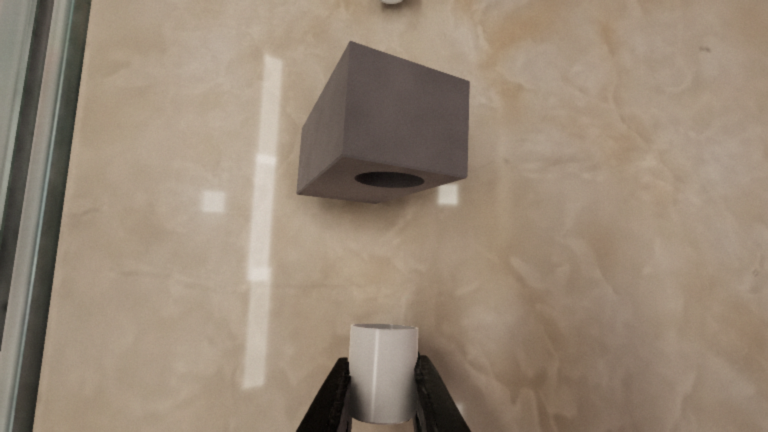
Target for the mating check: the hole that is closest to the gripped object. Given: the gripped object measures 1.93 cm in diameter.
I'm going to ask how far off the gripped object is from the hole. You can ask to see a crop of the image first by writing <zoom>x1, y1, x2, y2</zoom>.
<zoom>170, 30, 570, 430</zoom>
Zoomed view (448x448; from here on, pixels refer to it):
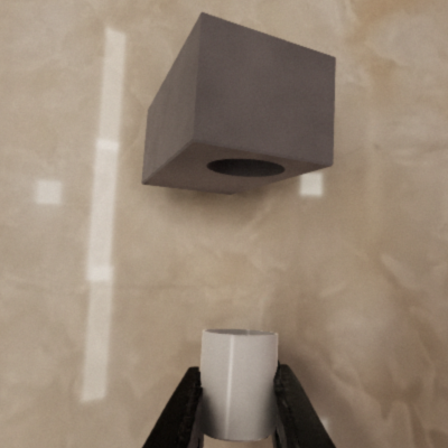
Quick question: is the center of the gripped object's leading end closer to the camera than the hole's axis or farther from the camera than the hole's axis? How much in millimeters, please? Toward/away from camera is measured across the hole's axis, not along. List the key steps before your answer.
Leading end at (240, 331), hole at (245, 168)
Gap along the axis ≈ 42.5 mm
Pushed straight in, it lands at (248, 170)
Its miss has a component of 1.2 px farther from the camera
Scale that way ≈ 0.82 px/mm
Offset = 1.2 / 0.82 = 1.5 mm
Answer: 1.5 mm farther
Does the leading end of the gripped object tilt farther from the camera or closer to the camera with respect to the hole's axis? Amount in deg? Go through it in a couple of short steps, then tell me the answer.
Leading end at (240, 331)
20 mm back along its center line: (236, 419)
If it were straight, that would be at (236, 414)
The difference has a component of 6.0 px closer to the camera
At about 1.93 px/mm, that's 6.0 / 1.93 = 3.1 mm
Its tail end leans asin(3.1 / 20) = 9° that way, so its leading end points farther from the camera
Answer: 9° farther
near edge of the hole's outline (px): (246, 158)
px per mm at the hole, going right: 3.8
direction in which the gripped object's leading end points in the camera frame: [0.04, -0.96, 0.26]
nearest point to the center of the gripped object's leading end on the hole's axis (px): (237, 333)
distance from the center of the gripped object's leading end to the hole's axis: 1.7 mm
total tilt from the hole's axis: 9°
